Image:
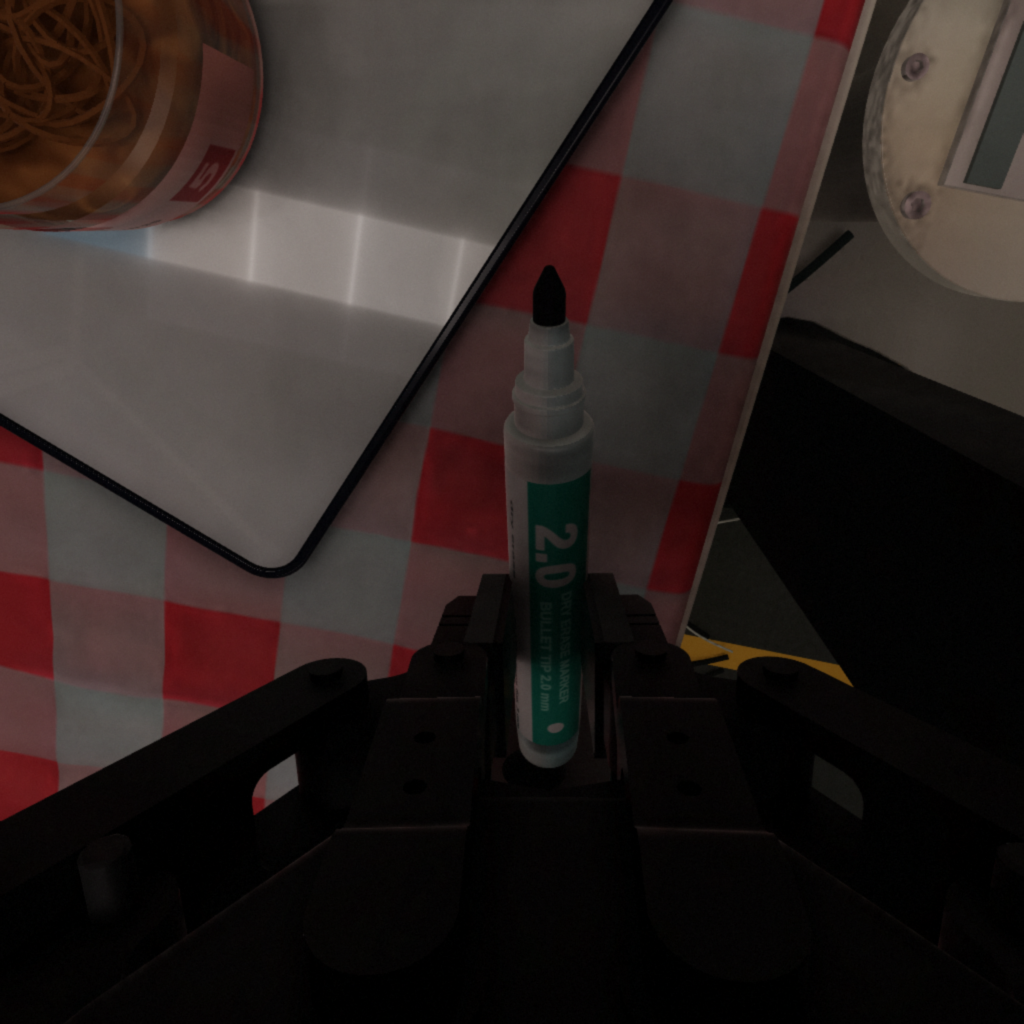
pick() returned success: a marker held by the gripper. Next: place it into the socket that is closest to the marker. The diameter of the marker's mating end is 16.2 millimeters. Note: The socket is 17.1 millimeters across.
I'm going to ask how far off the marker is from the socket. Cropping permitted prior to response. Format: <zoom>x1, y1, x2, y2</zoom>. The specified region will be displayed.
<zoom>380, 530, 760, 910</zoom>
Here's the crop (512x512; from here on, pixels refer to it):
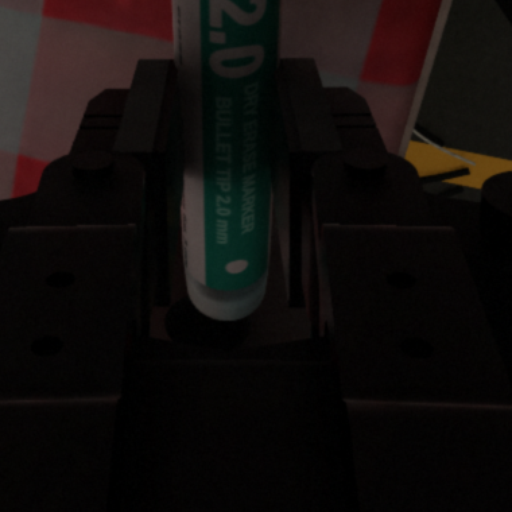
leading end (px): (226,288)
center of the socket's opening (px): (207,322)
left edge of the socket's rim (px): (164,321)
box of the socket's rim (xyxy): [164, 292, 251, 354]
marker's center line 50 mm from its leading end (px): (226,112)
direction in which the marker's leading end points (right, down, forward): [0.03, 0.78, 0.63]
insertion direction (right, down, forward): [0.01, 0.93, 0.38]
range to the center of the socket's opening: 20.2 cm
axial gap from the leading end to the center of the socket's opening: 6.9 mm
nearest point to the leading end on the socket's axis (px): (207,294)
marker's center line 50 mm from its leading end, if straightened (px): (229,61)
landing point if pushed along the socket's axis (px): (225,316)
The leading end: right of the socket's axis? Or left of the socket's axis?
right
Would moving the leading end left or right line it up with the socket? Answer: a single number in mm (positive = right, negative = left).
-3.6
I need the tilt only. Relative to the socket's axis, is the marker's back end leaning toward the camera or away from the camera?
toward
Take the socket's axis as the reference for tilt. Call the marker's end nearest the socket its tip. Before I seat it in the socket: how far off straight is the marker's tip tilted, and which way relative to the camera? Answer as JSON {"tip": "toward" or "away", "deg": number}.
{"tip": "away", "deg": 16.7}
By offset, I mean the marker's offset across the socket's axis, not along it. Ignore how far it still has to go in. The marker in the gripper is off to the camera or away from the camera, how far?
Away from the camera, 1.6 mm.
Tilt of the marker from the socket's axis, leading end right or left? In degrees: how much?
right, 0.5°
